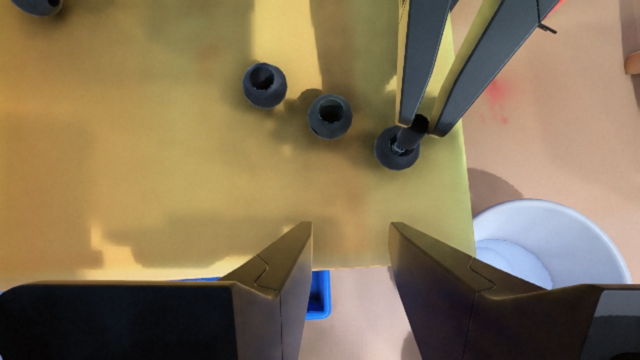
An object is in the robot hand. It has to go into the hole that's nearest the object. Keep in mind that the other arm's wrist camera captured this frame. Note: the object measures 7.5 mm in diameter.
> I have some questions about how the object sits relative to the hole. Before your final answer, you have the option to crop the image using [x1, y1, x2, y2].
[360, 90, 460, 190]
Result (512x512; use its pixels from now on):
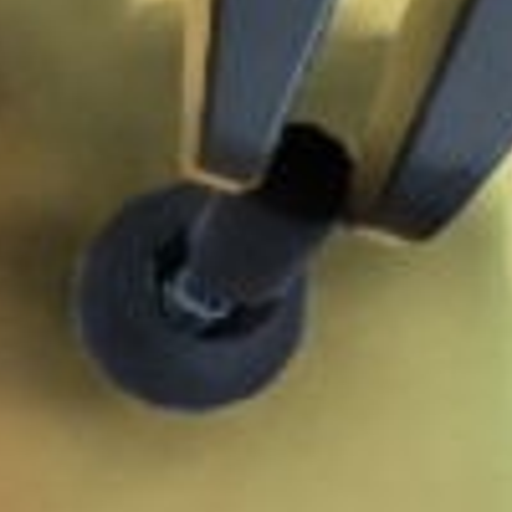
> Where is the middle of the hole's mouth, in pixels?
[215, 277]
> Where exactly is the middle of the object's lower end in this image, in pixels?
[241, 257]
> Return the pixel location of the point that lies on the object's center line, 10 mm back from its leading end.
[285, 191]
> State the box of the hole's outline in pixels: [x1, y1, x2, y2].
[153, 216, 278, 339]
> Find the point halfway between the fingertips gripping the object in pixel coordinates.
[306, 212]
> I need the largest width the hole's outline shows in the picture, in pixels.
126 px
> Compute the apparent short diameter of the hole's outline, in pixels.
121 px
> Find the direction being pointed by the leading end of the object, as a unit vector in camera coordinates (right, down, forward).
[-0.02, 0.30, 0.95]
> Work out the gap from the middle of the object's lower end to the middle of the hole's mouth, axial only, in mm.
5.2 mm
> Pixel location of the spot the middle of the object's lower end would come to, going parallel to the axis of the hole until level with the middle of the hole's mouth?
[219, 273]
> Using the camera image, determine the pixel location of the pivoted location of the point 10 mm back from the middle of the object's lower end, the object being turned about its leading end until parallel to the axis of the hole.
[287, 222]
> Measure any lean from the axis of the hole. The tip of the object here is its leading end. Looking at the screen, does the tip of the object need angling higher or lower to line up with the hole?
Higher
